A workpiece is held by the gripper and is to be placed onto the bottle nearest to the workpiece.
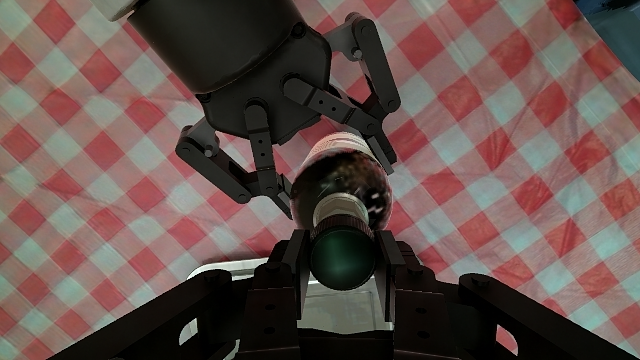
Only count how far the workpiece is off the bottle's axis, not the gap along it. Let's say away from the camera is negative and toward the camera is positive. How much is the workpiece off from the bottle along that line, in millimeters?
-4.3 mm

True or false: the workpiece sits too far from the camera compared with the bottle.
True

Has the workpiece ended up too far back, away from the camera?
Yes
